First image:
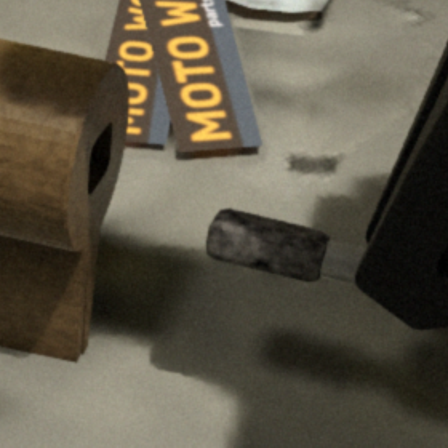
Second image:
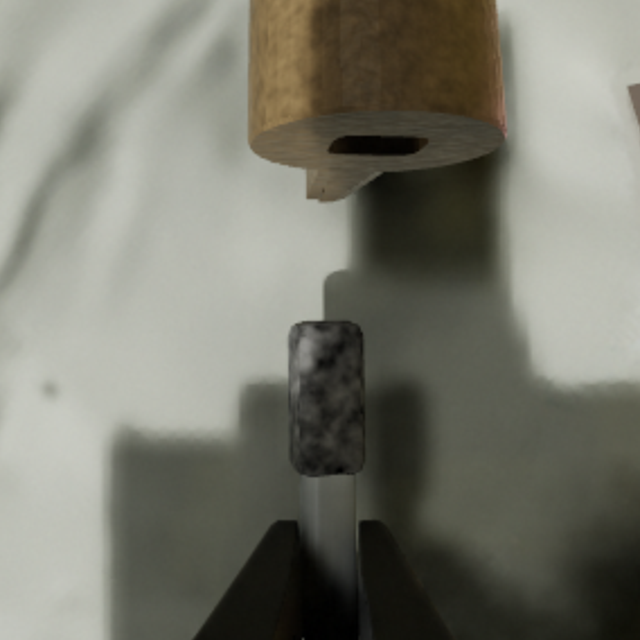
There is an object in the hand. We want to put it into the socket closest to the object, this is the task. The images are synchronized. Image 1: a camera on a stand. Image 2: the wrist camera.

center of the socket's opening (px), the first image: [100, 158]
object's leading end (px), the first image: [210, 230]
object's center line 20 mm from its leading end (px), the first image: [326, 258]
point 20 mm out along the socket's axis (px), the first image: [212, 182]
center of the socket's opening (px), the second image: [377, 146]
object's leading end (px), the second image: [324, 320]
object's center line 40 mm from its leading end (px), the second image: [330, 620]
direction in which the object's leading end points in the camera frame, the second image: [-0.02, -0.98, 0.20]
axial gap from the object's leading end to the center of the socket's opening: 21.8 mm
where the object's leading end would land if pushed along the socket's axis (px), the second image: [321, 154]
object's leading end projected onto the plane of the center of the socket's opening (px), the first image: [86, 203]
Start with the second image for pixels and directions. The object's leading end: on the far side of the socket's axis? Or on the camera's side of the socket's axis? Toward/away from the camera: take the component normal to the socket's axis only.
far side
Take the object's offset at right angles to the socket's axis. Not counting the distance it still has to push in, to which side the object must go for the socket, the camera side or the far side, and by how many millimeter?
To the camera side, 4.2 mm.
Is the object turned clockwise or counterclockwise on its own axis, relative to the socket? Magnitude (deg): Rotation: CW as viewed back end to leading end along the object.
clockwise, 9 deg
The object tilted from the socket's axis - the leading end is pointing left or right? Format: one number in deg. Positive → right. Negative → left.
1
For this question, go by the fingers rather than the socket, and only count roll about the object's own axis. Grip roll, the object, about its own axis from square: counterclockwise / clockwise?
clockwise
